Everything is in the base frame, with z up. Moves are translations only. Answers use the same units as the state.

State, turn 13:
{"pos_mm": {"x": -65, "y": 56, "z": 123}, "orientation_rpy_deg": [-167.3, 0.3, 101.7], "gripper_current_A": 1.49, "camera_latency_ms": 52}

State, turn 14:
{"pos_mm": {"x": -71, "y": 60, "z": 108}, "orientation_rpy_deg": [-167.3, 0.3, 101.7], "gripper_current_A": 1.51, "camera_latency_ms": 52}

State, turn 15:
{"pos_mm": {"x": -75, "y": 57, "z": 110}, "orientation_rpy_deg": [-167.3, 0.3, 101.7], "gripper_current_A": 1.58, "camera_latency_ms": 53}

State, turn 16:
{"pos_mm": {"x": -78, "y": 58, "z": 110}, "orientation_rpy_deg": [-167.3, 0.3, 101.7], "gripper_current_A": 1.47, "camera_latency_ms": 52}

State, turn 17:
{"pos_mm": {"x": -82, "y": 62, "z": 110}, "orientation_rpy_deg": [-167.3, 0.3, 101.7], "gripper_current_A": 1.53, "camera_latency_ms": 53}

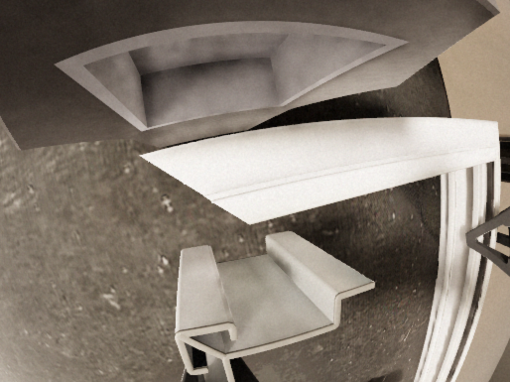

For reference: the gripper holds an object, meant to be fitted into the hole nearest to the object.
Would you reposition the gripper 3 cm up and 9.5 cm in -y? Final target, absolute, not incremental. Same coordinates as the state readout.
{"x": -82, "y": -33, "z": 140}

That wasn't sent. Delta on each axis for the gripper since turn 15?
{"x": -7, "y": 5, "z": 0}
